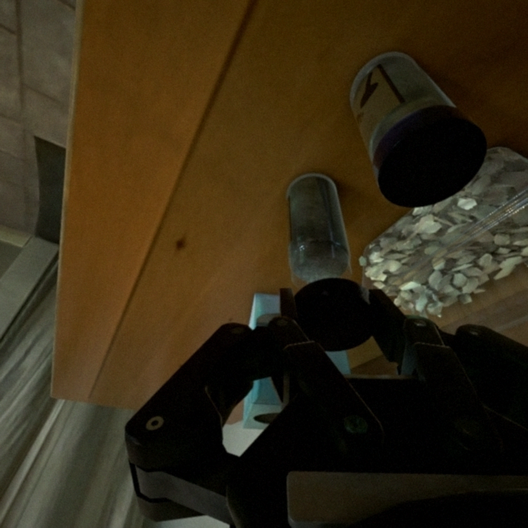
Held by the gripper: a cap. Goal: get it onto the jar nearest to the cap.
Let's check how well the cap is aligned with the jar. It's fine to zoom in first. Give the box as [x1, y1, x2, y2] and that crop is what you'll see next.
[240, 180, 430, 370]
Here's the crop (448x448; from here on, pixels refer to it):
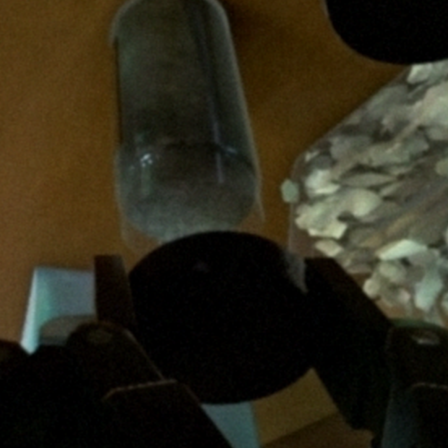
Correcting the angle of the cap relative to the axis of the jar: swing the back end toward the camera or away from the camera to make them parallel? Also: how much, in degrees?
Away, 13°
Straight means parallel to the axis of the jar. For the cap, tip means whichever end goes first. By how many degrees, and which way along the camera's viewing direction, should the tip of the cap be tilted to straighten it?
13° toward the camera
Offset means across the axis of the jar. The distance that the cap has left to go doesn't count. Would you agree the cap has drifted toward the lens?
Yes
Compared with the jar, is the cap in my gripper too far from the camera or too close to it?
It's too close to the camera.
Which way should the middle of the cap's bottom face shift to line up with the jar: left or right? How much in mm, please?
Left, 3.3 mm
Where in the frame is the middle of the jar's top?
(189, 205)
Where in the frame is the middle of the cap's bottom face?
(214, 302)
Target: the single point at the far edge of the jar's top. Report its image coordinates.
(194, 242)
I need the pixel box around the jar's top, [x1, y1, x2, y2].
[126, 162, 254, 242]
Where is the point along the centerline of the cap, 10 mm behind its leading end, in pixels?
(219, 334)
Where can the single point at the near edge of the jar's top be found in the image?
(183, 162)
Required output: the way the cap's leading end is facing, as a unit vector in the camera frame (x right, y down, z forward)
[0.07, -0.61, 0.79]
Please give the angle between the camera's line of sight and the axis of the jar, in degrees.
51°
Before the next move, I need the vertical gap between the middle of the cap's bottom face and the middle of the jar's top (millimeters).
41.0 mm
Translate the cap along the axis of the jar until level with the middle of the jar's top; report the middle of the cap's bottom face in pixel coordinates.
(196, 172)
